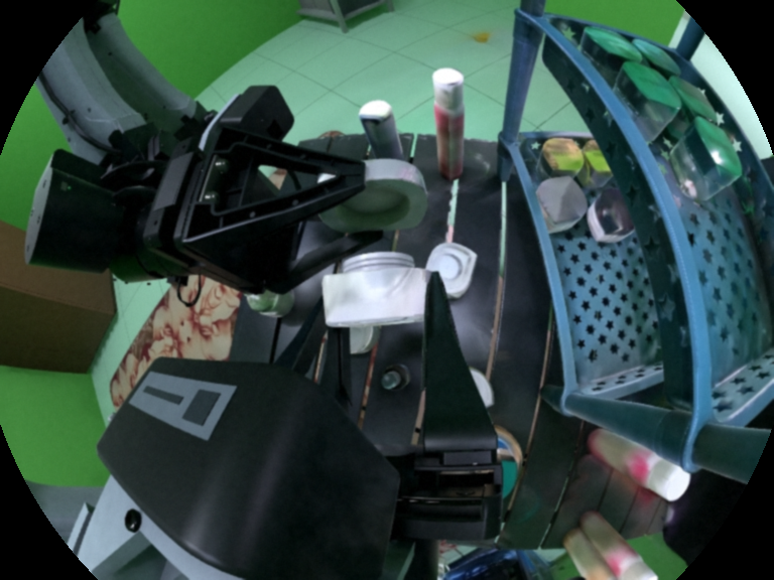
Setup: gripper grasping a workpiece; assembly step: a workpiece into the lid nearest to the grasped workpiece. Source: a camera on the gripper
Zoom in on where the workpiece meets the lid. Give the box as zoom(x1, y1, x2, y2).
zoom(290, 150, 500, 360)
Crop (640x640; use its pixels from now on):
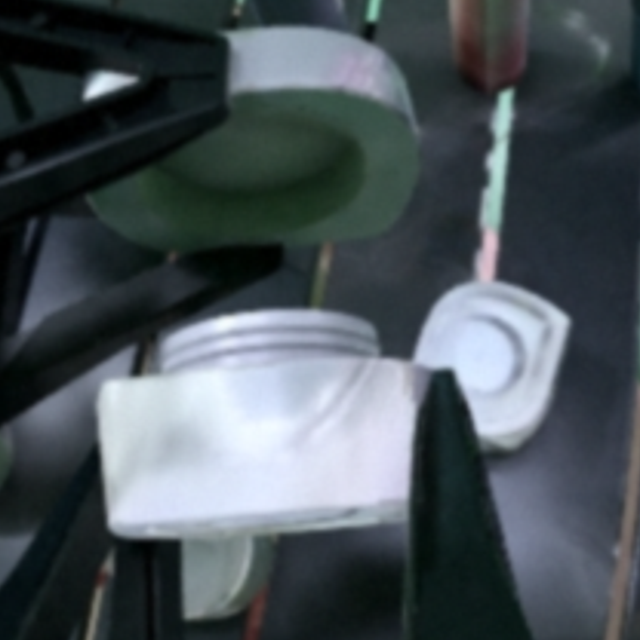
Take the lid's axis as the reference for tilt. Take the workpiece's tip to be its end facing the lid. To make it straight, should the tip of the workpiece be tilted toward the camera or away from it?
The tip should be tilted 5° away from the camera.
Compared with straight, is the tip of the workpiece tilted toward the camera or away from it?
The tip is tilted 5° toward the camera.
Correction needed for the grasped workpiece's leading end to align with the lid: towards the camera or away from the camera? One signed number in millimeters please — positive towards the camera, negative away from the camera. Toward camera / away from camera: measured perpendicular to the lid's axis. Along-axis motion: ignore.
11.3
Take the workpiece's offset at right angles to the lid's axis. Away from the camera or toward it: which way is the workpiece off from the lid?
away
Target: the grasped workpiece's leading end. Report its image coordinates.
(268, 344)
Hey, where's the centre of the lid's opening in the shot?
(253, 182)
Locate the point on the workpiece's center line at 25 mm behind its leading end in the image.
(280, 494)
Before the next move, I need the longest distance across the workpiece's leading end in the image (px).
217 px
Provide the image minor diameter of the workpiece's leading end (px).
60 px
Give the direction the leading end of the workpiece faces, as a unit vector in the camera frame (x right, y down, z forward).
[-0.08, -0.98, 0.18]
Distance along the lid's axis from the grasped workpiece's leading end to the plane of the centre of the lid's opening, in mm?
24.5 mm
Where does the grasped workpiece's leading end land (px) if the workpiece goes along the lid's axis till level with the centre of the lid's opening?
(257, 216)
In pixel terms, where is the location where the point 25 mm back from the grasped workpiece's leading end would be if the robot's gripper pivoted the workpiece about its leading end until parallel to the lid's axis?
(281, 492)
